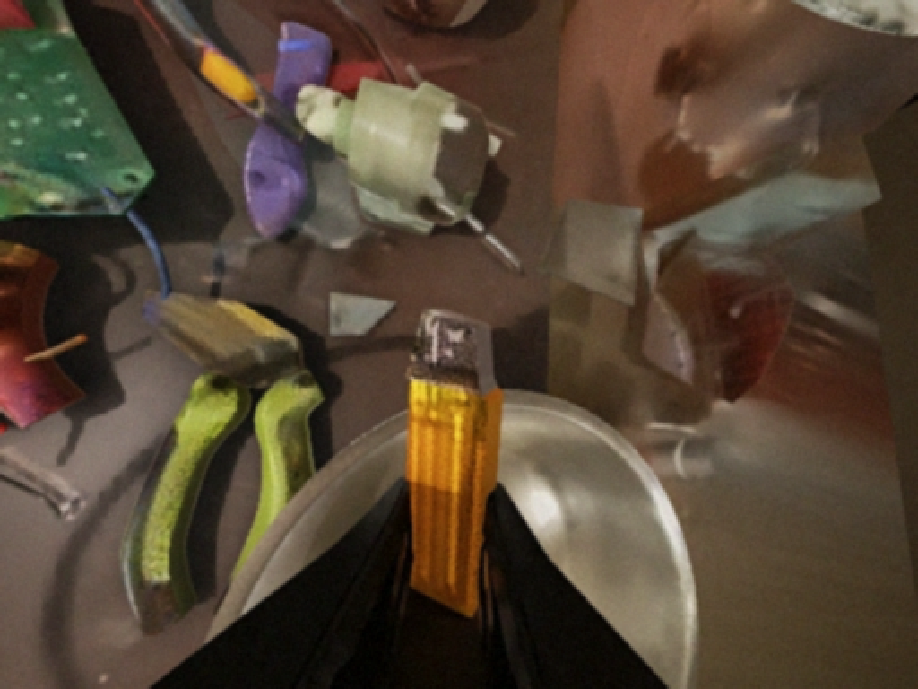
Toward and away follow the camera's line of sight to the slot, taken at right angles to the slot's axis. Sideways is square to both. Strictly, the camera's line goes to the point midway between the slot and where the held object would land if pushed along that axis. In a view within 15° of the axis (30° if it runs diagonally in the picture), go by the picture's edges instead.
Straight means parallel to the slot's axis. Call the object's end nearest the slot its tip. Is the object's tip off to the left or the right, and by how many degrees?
The right, 14°

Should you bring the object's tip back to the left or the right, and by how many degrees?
The left, 14°

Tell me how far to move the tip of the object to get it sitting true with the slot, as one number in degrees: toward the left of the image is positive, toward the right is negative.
14°

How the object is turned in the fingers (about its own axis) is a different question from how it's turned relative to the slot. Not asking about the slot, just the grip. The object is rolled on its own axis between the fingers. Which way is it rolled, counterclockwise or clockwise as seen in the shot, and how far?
Clockwise, 26°

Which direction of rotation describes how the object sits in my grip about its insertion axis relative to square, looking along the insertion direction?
Clockwise

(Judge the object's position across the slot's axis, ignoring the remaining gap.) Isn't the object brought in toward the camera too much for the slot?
Yes

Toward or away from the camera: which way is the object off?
Toward the camera

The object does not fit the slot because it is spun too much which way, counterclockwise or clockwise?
clockwise

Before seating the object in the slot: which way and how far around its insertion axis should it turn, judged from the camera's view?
counterclockwise 34°

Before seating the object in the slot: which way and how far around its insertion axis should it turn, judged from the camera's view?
counterclockwise 34°

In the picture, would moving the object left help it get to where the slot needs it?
No

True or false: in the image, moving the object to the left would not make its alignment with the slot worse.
False

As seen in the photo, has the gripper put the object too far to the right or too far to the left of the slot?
It has put it too far to the left.
